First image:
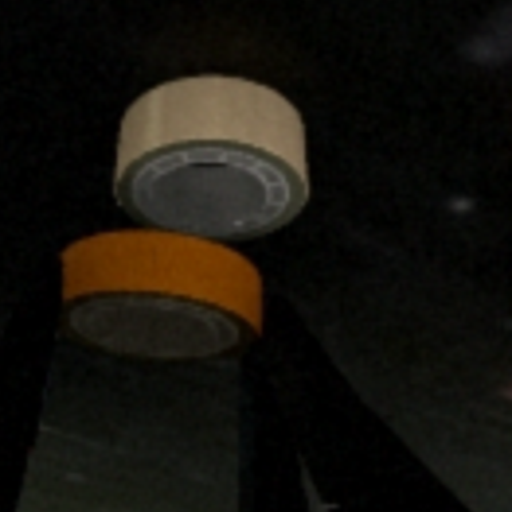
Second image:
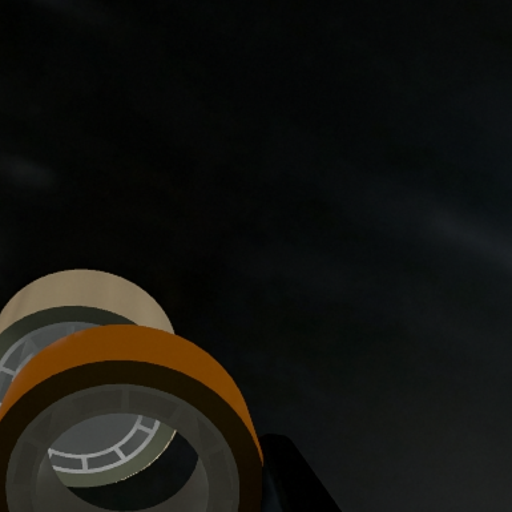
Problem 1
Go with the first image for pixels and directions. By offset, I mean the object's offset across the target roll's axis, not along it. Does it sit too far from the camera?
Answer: Yes.

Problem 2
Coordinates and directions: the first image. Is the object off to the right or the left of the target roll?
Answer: It's off to the left.

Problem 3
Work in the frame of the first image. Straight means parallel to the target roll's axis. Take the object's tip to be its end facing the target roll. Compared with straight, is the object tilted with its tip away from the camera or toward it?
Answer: It's tilted with its tip toward the camera.

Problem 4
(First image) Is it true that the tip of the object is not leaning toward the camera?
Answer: No
